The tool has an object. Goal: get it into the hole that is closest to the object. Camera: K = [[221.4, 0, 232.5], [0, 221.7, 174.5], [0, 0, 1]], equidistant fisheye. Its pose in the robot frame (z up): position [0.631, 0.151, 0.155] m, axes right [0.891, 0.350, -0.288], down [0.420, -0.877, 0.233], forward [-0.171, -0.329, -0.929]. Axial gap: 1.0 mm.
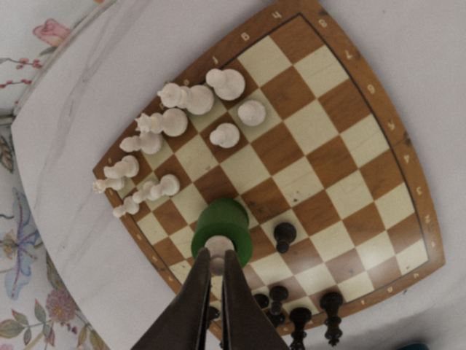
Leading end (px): (219, 248)
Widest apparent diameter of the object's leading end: 30 px
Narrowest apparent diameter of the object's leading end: 26 px
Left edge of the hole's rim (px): (206, 250)
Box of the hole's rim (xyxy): [206, 237, 237, 263]
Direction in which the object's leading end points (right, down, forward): [-0.04, -0.12, 0.99]
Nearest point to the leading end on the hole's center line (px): (221, 251)
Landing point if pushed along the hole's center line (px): (219, 247)
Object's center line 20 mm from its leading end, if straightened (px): (218, 269)
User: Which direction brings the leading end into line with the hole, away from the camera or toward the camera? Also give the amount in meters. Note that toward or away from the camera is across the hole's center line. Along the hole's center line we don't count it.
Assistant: Away, 0.0017 m
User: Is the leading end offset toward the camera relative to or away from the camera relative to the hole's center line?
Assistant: Toward
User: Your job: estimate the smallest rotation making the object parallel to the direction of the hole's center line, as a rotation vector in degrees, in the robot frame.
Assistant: [3, 2, -1]
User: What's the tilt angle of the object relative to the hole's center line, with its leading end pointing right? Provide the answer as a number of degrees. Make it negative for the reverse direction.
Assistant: +0.5
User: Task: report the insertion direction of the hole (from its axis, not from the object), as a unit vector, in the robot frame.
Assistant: [-0.28, -0.18, -0.94]
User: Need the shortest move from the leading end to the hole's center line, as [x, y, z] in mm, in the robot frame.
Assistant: [2.0, -1.1, -0.4]
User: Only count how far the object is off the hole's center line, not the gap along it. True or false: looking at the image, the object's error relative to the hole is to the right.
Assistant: False
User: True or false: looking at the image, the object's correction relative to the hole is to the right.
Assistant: True
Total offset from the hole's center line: 0.0023 m
